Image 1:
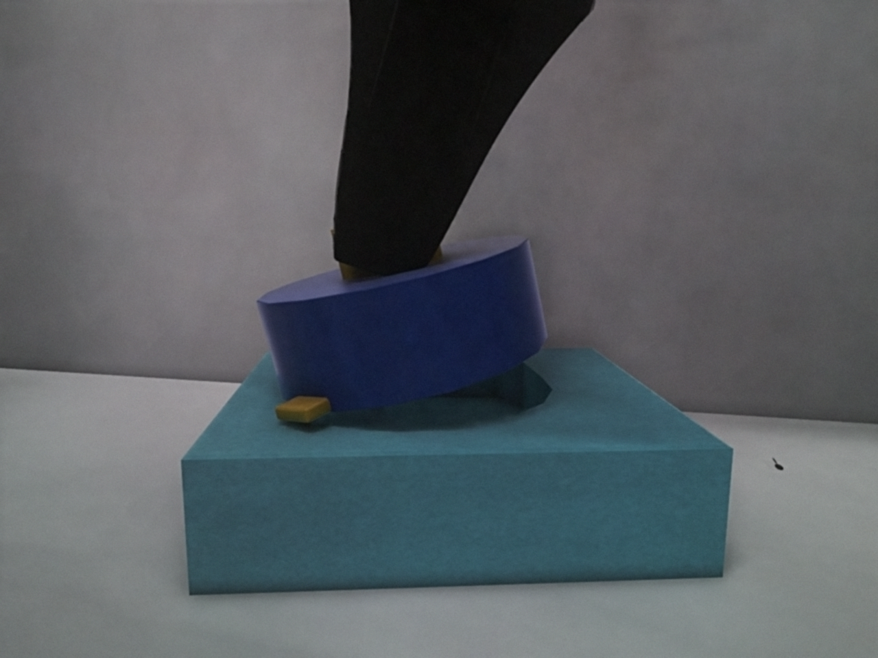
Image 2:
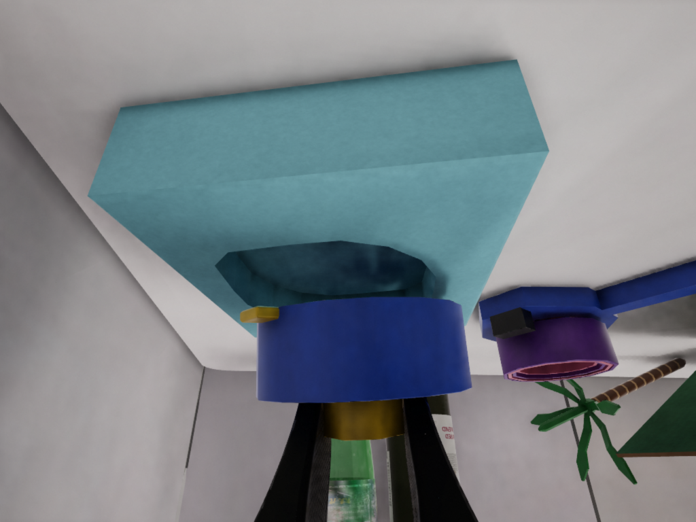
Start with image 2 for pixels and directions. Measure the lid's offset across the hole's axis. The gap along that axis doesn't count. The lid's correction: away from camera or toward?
Toward the camera.
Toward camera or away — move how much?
1.0 mm toward the camera.
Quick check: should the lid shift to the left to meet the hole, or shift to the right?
It should shift to the left.
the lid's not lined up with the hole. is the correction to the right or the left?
to the left
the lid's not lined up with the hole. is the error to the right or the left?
to the right
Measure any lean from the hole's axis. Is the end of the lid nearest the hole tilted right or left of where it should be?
left
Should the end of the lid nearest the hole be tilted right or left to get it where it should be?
right
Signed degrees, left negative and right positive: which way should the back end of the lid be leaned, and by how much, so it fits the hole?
-2°
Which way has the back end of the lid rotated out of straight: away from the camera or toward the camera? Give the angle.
Away from the camera, 13°
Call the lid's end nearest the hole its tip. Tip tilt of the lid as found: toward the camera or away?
As found, the tip is tilted 13° toward the camera.
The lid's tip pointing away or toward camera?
toward
